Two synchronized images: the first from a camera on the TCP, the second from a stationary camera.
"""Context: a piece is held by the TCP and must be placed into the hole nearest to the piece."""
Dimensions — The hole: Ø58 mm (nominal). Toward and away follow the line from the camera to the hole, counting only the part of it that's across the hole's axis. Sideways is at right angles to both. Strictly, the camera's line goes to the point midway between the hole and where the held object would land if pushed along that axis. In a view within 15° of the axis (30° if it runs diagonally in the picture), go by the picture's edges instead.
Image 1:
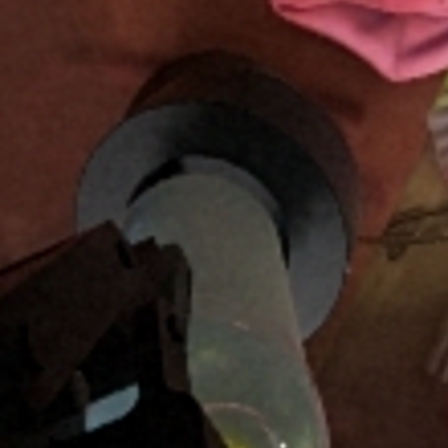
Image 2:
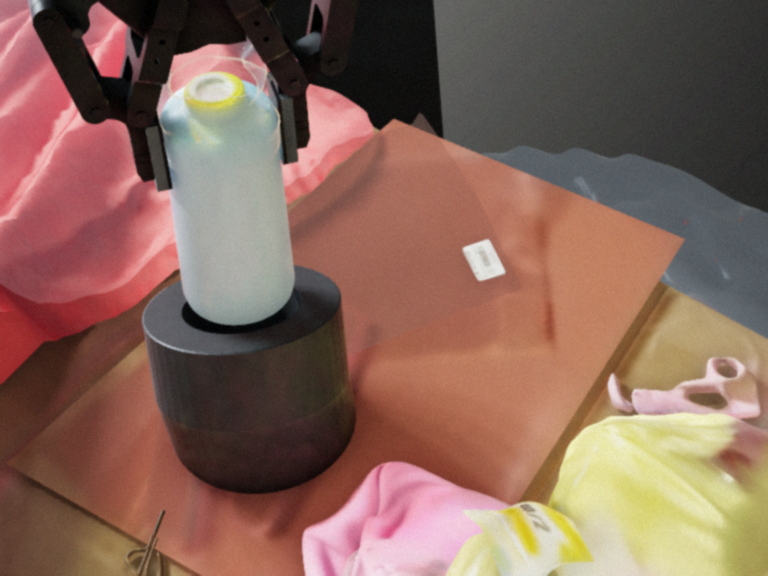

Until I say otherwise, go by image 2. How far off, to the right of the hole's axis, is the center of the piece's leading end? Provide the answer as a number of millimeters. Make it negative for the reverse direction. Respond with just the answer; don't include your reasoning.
0.2
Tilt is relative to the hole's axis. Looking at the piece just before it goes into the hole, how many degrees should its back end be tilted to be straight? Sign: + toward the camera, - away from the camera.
-18°
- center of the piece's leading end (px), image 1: [196, 249]
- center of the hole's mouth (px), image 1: [204, 238]
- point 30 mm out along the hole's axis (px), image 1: [175, 282]
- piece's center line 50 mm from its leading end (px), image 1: [196, 321]
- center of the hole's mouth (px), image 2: [241, 305]
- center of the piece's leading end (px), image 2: [239, 288]
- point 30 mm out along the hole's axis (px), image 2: [233, 249]
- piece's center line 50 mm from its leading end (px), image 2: [229, 210]
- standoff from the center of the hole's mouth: 8.9 mm
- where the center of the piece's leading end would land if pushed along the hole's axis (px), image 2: [241, 305]
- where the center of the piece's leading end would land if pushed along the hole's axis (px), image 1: [204, 237]
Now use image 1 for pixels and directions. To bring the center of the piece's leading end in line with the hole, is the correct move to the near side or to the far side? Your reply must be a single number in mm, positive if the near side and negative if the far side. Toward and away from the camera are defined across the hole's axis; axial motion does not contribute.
-0.1
